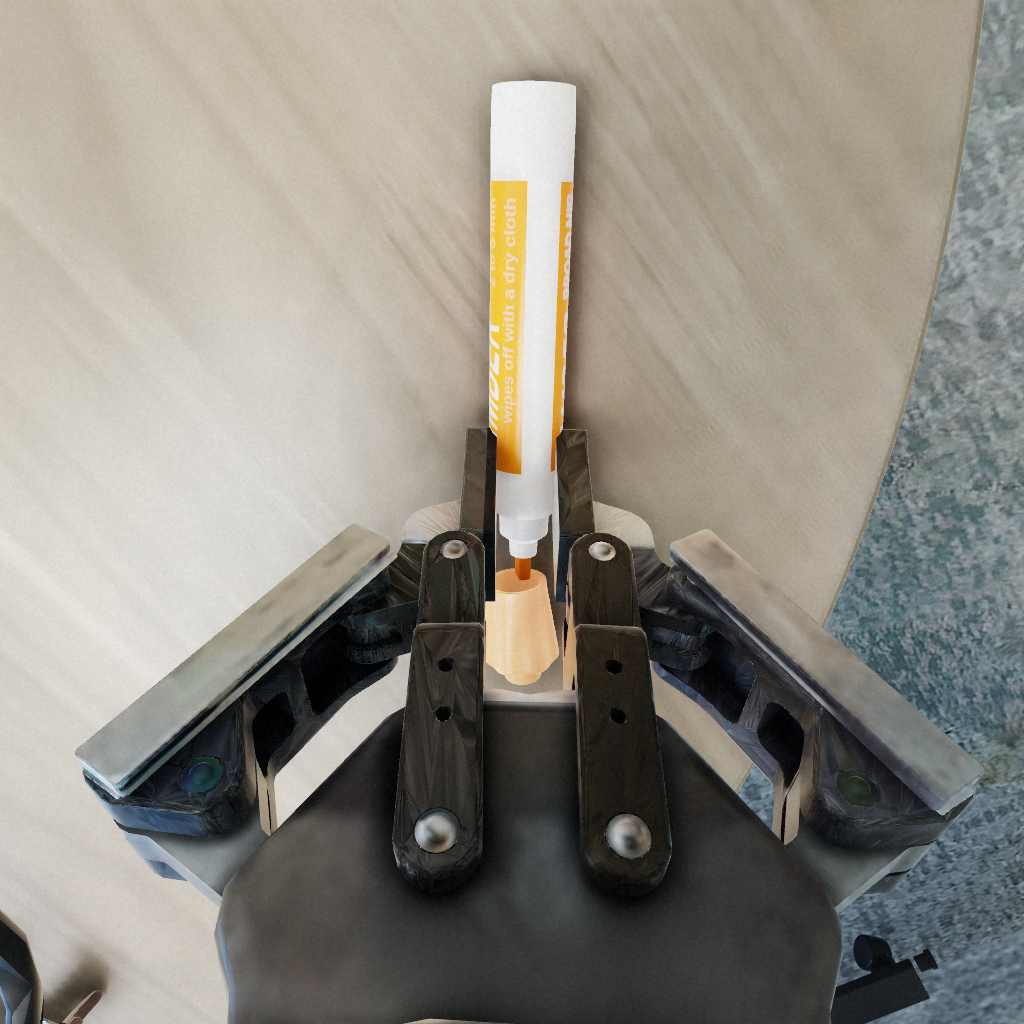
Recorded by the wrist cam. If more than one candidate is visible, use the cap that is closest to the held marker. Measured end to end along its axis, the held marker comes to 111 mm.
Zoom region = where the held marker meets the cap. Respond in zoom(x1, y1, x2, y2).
zoom(440, 430, 610, 600)
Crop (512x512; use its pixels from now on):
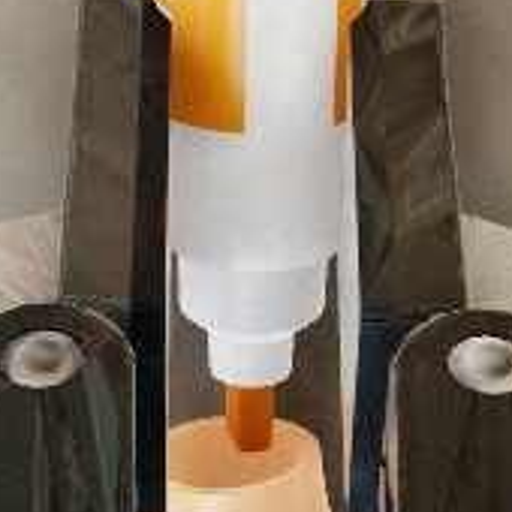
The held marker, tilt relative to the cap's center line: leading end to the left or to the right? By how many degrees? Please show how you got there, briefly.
Leading end at [248, 442]
30 mm back along its center line: [256, 112]
If it were straight, that would be at [222, 107]
The difference has a component of 33.0 px to the right
At about 12.34 px/mm, that's 33.0 / 12.34 = 2.7 mm
Its back end leans asin(2.7 / 30) = 5° that way, so its leading end points to the left
=> Left, 5°
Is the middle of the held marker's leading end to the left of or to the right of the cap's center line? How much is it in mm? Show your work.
Leading end at [248, 442], cap at [228, 452]
Gap along the axis ≈ 0.6 mm
Pushed straight in, it lands at [249, 448]
Its miss has a component of 21.4 px to the right
Scale that way ≈ 11.66 px/mm
Offset = 21.4 / 11.66 = 1.8 mm
=> Right, 1.8 mm
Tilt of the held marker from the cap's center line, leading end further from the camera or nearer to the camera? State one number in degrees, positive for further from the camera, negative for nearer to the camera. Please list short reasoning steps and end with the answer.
Leading end at [248, 442]
30 mm back along its center line: [256, 112]
If it were straight, that would be at [222, 107]
The difference has a component of 5.3 px nearer to the camera
At about 3.5 px/mm, that's 5.3 / 3.5 = 1.5 mm
Its back end leans asin(1.5 / 30) = 3° that way, so its leading end points further from the camera
=> +3
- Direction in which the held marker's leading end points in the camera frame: [-0.01, 0.92, 0.39]
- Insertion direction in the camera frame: [0.08, 0.94, 0.34]
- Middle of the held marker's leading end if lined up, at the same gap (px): [227, 446]
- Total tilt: 6°
